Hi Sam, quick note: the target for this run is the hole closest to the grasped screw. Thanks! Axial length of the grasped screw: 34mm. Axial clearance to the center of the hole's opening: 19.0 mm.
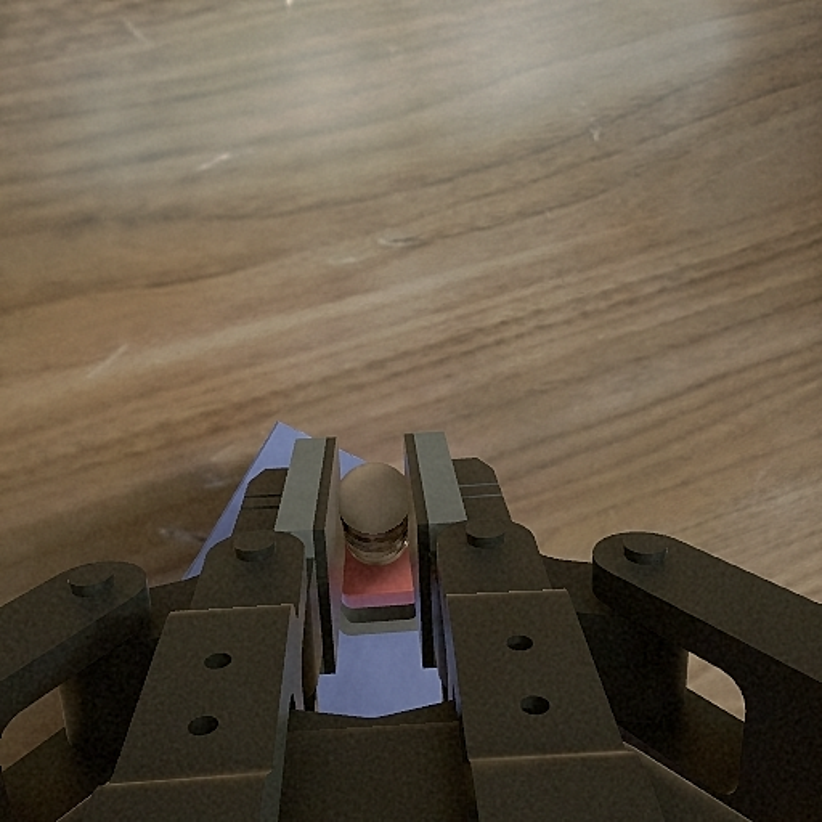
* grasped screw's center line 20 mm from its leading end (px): [375, 520]
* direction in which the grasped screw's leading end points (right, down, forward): [-0.01, 0.40, 0.92]

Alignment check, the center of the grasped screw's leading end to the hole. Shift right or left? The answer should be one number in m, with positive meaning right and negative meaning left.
-0.0004
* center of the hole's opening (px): [379, 566]

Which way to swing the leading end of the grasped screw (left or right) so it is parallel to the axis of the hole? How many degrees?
1° right

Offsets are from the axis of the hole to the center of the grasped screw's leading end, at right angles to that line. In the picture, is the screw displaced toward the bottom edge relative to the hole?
Yes

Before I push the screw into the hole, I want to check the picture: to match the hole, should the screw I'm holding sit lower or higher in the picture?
higher

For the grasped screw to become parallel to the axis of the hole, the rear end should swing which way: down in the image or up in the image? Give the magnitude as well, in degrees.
1° up

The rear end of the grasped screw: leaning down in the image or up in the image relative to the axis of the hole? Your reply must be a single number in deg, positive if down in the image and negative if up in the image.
1
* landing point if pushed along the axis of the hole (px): [380, 575]
